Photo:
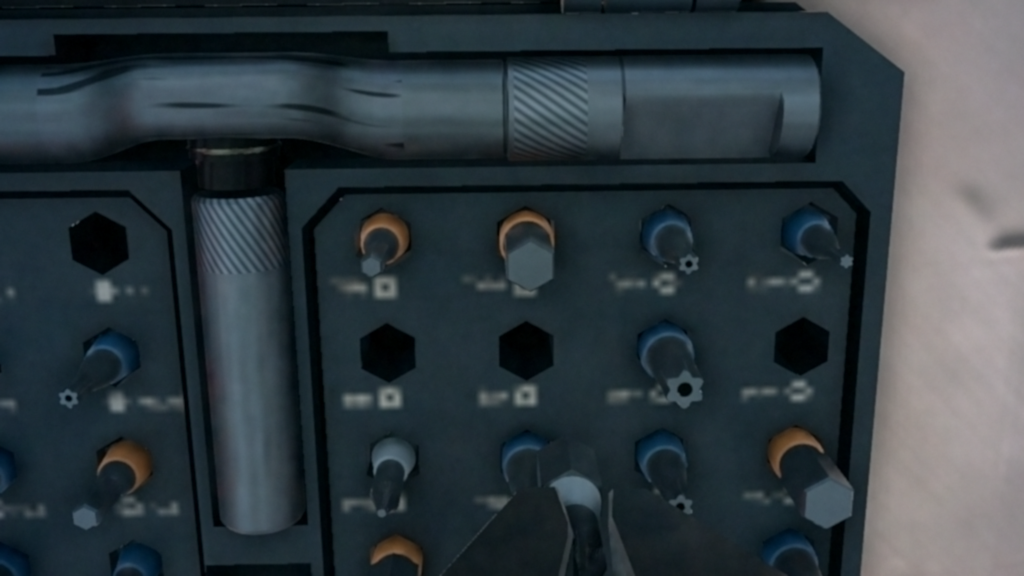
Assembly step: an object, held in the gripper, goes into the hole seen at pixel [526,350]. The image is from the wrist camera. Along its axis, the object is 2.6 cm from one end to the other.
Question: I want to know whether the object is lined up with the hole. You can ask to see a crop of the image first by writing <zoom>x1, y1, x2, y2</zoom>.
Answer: <zoom>340, 146, 770, 576</zoom>
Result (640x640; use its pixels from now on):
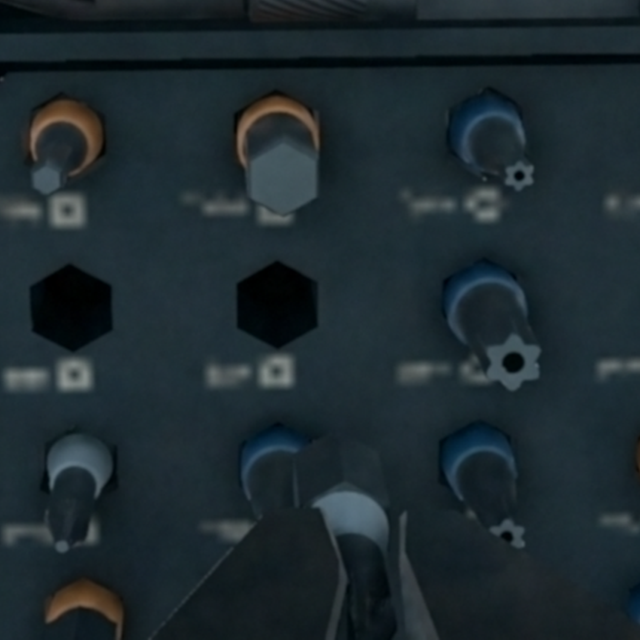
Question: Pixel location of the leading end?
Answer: (335, 471)
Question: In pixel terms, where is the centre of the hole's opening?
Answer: (278, 304)
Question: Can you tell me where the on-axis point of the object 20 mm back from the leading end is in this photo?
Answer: (357, 607)
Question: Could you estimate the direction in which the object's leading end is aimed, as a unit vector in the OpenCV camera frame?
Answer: [-0.02, -0.27, 0.96]
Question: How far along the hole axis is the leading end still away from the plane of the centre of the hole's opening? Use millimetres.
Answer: 19.2 mm
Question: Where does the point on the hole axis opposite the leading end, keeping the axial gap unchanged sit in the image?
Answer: (286, 386)
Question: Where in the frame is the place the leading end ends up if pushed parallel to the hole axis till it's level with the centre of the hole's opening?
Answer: (319, 378)
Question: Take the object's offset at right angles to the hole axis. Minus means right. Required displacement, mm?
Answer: 2.8 mm
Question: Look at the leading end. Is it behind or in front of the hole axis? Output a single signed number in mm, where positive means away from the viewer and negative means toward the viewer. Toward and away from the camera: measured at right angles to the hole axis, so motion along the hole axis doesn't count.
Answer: 7.3
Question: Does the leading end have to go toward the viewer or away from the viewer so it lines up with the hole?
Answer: toward
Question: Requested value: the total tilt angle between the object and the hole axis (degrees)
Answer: 0.6 degrees
